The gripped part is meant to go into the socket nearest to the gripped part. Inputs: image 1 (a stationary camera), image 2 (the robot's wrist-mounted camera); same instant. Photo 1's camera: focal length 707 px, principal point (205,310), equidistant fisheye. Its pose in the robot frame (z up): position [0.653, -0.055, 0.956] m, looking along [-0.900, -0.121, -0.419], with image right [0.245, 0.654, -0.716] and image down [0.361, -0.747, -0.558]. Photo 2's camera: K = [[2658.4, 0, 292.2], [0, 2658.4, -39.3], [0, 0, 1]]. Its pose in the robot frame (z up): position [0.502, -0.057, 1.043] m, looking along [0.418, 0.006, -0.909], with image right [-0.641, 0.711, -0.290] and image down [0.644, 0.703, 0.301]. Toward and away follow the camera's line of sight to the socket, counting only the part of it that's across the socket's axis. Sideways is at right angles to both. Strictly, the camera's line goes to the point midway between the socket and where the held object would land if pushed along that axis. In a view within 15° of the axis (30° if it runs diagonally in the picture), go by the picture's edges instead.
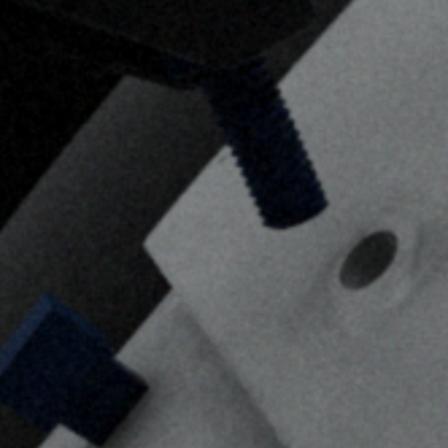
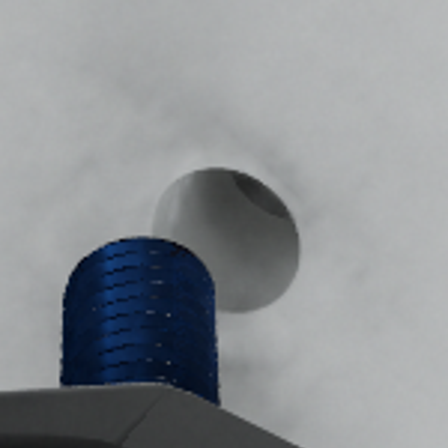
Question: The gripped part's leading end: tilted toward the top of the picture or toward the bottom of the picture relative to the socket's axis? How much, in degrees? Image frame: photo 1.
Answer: 22 degrees down

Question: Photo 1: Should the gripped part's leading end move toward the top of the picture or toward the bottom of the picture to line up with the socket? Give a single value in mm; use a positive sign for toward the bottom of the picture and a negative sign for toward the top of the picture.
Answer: -2.0

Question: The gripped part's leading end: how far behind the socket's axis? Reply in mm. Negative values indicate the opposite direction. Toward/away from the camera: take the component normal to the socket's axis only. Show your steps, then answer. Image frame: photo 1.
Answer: Photo 1: leading end at (296,214), socket at (367,259)
Photo 2: leading end at (139,293), socket at (224,241)
Let g be the gap along the axis, d the offset away from photo 1's camera, and s the offset downward in photo 1
s ≈ 2.0 mm
In photo 1 it looks 9.5 mm out along the axis: 0.85 g + 0.53 d - 0.01 s = 9.5
In photo 2 it looks 5.0 mm out along the axis: 0.5 g - 0.85 d - 0.18 s = 5.0
Solving: g = 11.1 mm, d = 0.2 mm
So: 0.2
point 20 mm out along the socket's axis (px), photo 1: (255,152)
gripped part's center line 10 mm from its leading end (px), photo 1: (262,137)
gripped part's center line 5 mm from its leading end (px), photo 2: (139,351)
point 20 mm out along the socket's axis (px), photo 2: (101,397)
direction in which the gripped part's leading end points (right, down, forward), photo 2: [-0.05, -0.50, 0.86]
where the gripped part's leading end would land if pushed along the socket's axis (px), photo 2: (204,213)
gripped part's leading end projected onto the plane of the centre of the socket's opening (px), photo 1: (355,270)

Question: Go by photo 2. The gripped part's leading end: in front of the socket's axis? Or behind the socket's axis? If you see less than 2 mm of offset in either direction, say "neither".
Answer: neither
